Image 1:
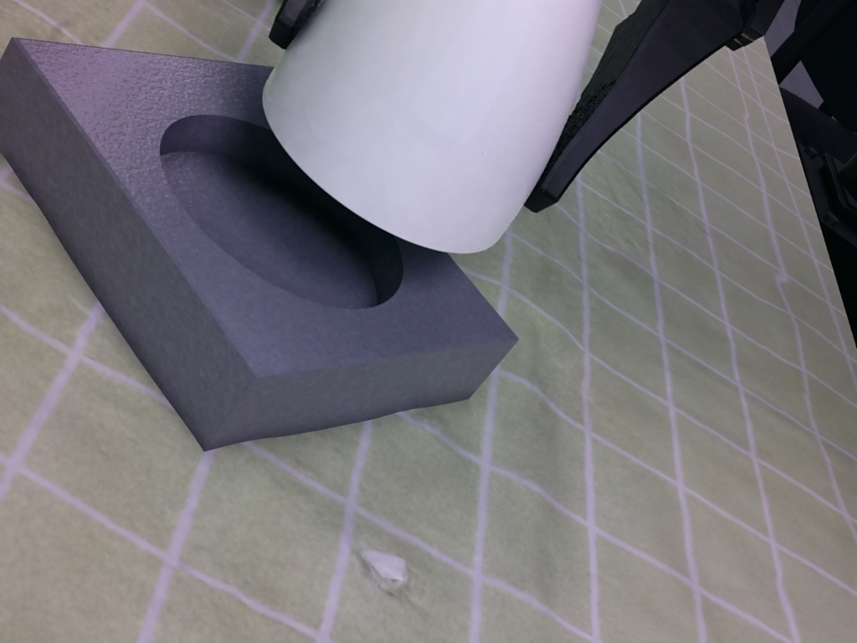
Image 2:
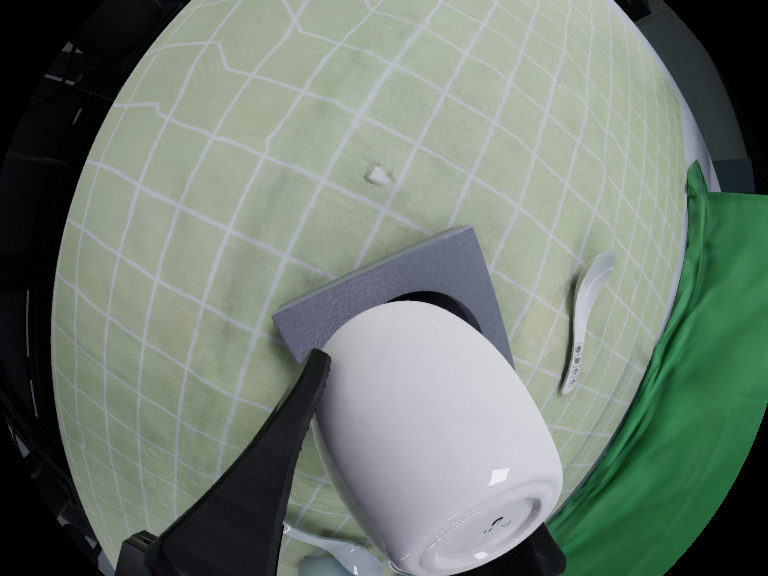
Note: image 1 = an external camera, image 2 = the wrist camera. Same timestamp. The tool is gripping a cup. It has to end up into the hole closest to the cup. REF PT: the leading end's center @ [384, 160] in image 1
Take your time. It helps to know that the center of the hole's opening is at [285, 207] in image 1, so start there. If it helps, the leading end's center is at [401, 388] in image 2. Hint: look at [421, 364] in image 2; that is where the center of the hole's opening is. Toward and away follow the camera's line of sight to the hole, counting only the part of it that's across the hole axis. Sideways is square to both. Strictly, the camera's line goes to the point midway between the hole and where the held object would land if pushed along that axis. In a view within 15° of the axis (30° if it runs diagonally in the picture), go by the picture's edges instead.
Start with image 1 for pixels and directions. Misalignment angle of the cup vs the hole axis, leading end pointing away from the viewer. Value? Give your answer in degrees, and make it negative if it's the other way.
+1
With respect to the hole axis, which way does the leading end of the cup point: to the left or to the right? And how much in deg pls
2 degrees right
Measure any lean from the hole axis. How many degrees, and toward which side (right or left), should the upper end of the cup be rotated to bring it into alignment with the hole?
2° to the right
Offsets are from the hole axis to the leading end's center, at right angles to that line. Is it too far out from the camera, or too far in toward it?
Too far out from the camera, 8.2 mm.
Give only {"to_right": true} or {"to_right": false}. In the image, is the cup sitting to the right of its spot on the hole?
{"to_right": true}
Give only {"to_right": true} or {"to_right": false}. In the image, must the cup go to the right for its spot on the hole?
{"to_right": false}
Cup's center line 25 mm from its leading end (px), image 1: [431, 89]
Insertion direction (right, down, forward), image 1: [-0.54, 0.69, 0.48]
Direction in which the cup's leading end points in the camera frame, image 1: [-0.52, 0.69, 0.50]
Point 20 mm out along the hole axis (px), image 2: [434, 381]
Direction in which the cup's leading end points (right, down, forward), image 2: [-0.21, -0.14, 0.97]
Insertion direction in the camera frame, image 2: [-0.18, -0.15, 0.97]
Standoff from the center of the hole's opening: 25.5 mm
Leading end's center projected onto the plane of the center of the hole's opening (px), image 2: [389, 364]
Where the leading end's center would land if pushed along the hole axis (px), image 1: [337, 227]
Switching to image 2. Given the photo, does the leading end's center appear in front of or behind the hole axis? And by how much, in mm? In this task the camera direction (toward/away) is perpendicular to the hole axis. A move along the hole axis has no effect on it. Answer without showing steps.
9.7 mm in front
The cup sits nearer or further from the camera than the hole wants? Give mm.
Nearer, 9.7 mm.
